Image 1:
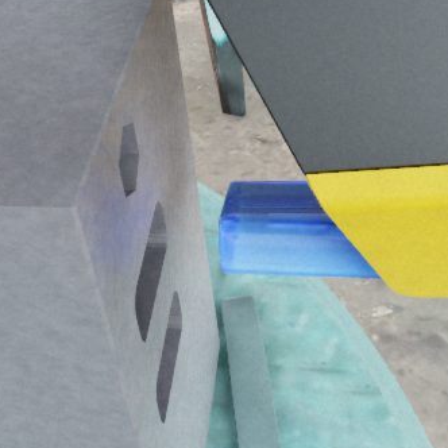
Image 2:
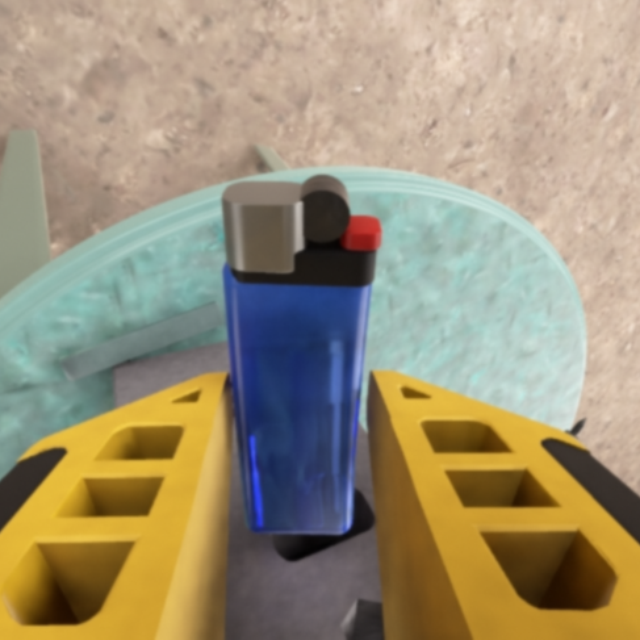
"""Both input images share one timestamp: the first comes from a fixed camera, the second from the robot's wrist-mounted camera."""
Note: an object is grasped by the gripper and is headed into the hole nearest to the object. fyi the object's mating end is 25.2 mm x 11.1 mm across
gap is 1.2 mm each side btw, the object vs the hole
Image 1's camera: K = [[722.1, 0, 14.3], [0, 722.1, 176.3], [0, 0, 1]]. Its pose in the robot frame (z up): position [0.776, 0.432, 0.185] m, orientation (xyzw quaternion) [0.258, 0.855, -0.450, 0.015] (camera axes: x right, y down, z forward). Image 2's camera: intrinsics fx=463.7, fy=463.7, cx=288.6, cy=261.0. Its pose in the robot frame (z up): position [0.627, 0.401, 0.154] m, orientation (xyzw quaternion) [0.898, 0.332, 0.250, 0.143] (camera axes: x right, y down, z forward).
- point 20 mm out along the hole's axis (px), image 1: (264, 273)
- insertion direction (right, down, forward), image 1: [-0.92, 0.00, 0.40]
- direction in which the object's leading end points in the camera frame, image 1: [-0.92, 0.03, 0.40]
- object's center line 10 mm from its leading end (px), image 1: (282, 224)
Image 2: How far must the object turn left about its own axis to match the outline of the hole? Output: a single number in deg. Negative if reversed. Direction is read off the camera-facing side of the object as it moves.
-25
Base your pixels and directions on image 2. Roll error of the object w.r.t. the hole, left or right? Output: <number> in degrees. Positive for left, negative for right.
+25
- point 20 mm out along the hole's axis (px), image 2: (325, 469)
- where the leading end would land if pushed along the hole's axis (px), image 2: (297, 546)
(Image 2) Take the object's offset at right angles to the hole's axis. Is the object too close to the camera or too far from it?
Too close
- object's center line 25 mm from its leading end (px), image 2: (299, 439)
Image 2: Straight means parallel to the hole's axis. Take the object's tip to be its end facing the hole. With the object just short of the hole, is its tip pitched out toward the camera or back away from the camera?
Back away from the camera
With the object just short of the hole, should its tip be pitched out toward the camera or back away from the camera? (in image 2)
Out toward the camera
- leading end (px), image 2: (298, 513)
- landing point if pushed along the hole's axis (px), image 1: (156, 222)
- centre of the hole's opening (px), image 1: (151, 267)
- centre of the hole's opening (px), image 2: (322, 522)
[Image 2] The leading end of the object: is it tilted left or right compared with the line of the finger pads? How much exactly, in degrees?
0°
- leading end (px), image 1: (224, 224)
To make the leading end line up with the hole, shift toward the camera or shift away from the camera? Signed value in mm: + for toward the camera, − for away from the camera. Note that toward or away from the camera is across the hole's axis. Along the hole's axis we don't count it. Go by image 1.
+3.2
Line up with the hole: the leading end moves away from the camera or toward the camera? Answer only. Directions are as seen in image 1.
toward
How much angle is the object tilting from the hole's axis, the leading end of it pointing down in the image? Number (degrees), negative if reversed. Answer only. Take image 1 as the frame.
+2
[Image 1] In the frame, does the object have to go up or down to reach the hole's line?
It has to go down in the frame.
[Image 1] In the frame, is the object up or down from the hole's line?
It's up from the line in the frame.
